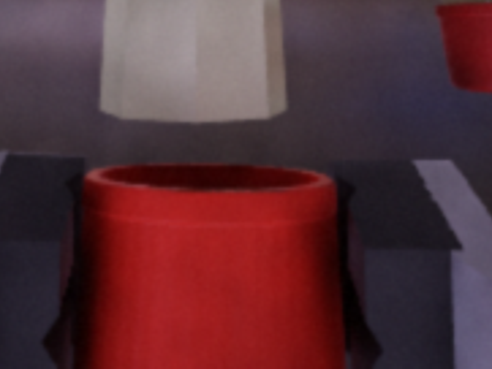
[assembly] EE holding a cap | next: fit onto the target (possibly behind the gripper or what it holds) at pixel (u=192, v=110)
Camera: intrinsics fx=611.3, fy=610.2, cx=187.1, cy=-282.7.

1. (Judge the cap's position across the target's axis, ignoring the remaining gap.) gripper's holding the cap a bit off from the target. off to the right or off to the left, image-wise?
to the right

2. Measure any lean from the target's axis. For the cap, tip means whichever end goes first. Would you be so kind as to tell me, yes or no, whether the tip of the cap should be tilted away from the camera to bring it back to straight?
No

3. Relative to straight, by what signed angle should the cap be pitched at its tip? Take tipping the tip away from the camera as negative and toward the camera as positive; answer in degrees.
+5°
